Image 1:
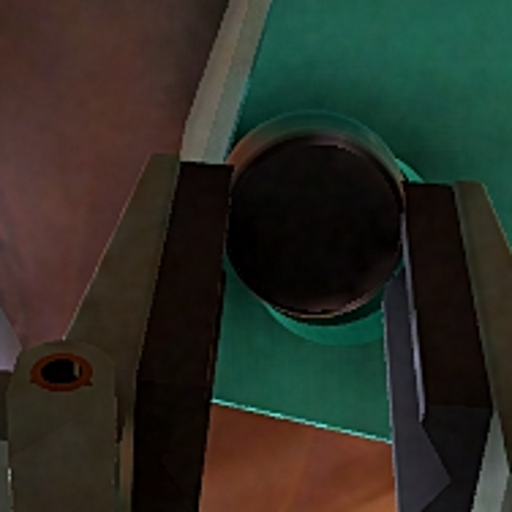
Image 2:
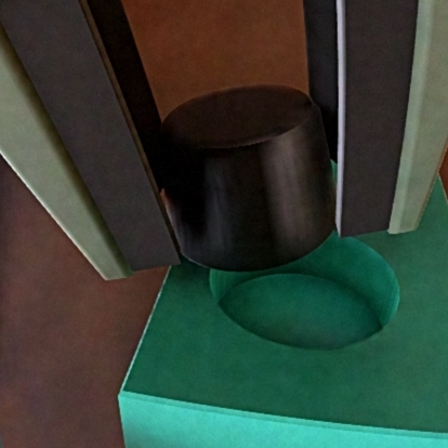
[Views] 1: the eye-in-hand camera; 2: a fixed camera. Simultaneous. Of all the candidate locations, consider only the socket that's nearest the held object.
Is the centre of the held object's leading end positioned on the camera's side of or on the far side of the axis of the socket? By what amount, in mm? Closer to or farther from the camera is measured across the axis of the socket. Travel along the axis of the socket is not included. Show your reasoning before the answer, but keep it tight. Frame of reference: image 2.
Image 2: leading end at (254, 218), socket at (305, 278)
Image 1: leading end at (311, 204), socket at (348, 247)
Let g be the gap along the axis, d the offset away from image 2's camera, and s the offset to the right in image 2
s ≈ -9.6 mm
In image 2 it looks 8.8 mm out along the axis: 0.78 g + 0.62 d + 0.04 s = 8.8
In image 1 it looks -1.3 mm across the axis (down is positive): -0.91 d - 0.42 s = -1.3
Solving: g = 7.1 mm, d = 5.9 mm
Answer: 5.9 mm to the far side
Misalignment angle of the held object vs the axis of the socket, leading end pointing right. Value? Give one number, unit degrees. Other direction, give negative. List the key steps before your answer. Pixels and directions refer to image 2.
Leading end at (254, 218)
10 mm back along its center line: (245, 166)
If it were straight, that would be at (257, 165)
The difference has a component of 11.4 px left
At about 6.26 px/mm, that's 11.4 / 6.26 = 1.8 mm
Its back end leans asin(1.8 / 10) = 10° that way, so its leading end points right
Answer: 10
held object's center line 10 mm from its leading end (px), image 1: (313, 215)
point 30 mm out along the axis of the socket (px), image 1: (401, 292)
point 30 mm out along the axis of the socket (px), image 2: (325, 109)
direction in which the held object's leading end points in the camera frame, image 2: [0.24, 0.81, 0.53]
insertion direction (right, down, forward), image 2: [0.05, 0.83, 0.55]
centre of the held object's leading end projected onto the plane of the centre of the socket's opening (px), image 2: (252, 252)
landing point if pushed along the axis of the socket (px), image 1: (301, 197)
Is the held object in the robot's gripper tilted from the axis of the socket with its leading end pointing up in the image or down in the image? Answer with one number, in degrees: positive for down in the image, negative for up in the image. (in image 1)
1
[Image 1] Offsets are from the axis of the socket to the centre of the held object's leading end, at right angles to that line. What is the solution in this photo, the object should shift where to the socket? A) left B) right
B
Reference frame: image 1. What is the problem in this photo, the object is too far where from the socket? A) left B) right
A
